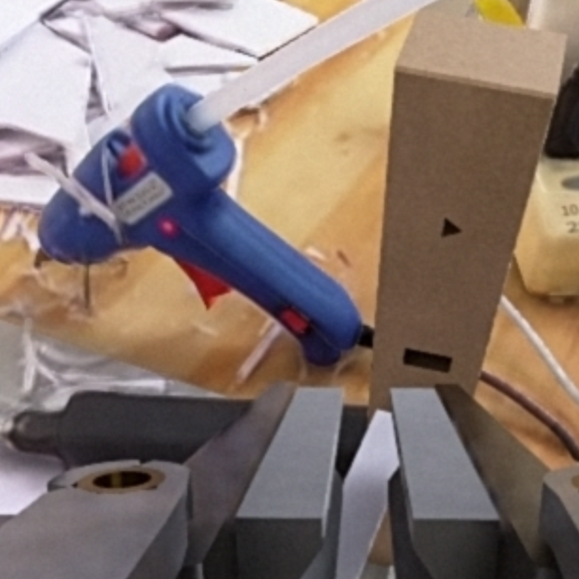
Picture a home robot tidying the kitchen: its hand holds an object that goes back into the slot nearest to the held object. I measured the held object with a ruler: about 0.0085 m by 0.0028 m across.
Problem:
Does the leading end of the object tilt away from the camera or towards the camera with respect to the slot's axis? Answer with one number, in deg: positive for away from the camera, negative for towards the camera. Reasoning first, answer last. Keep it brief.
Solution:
Leading end at (397, 419)
30 mm back along its center line: (346, 541)
If it were straight, that would be at (361, 552)
The difference has a component of 5.6 px towards the camera
At about 2.74 px/mm, that's 5.6 / 2.74 = 2.0 mm
Its tail end leans asin(2.0 / 30) = 4° that way, so its leading end points away from the camera
Final answer: 4

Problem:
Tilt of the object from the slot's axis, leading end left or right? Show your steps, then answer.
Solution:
Leading end at (397, 419)
30 mm back along its center line: (346, 541)
If it were straight, that would be at (361, 552)
The difference has a component of 17.8 px left
At about 5.88 px/mm, that's 17.8 / 5.88 = 3.0 mm
Its tail end leans asin(3.0 / 30) = 6° that way, so its leading end points right
Final answer: Right

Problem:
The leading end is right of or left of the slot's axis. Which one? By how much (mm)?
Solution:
Left, 2.7 mm

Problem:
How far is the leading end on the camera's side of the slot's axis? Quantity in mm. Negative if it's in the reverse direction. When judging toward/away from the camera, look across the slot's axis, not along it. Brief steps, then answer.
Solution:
Leading end at (397, 419), slot at (426, 360)
Gap along the axis ≈ 20.6 mm
Pushed straight in, it lands at (417, 344)
Its miss has a component of 13.5 px towards the camera
Scale that way ≈ 3.42 px/mm
Offset = 13.5 / 3.42 = 3.9 mm
Final answer: 3.9
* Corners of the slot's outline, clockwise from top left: (403, 347), (452, 357), (448, 373), (401, 363)
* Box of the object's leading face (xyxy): [376, 408, 419, 430]
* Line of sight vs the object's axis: 48°
